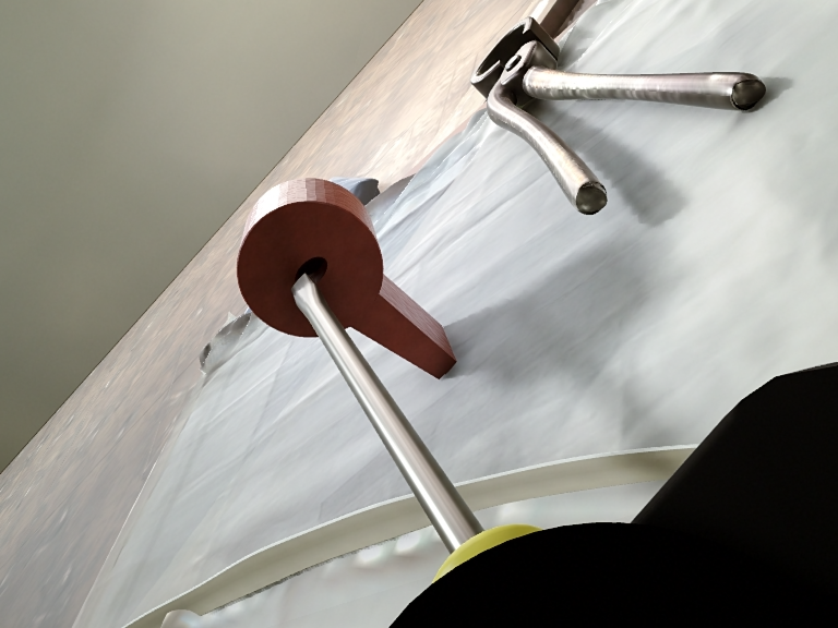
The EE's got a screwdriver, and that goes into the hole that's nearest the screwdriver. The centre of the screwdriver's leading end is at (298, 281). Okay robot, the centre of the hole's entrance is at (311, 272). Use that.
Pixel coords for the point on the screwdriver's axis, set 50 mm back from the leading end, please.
(335, 338)

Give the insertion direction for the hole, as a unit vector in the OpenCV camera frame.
[-0.14, -0.40, 0.91]

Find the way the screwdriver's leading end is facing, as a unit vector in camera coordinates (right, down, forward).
[-0.35, -0.36, 0.86]

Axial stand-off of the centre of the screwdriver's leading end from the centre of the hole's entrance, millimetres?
2 mm

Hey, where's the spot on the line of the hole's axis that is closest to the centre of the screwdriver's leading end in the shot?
(311, 274)

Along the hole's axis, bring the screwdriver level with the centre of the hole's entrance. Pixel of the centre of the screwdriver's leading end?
(298, 280)

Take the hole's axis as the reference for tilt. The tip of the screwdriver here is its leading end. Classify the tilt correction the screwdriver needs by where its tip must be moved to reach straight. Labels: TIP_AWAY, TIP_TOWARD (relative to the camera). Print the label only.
TIP_TOWARD

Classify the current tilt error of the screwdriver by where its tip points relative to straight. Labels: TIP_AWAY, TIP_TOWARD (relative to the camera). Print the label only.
TIP_AWAY

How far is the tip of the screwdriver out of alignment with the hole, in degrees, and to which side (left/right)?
12.3 degrees, left

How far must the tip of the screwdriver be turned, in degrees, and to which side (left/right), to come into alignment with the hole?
12.3 degrees, right

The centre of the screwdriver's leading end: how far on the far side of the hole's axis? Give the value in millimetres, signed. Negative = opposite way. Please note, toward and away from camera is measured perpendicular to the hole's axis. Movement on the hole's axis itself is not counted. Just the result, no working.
+3

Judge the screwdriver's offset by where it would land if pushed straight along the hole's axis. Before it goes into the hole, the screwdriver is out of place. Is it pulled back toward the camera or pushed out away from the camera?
Pushed out
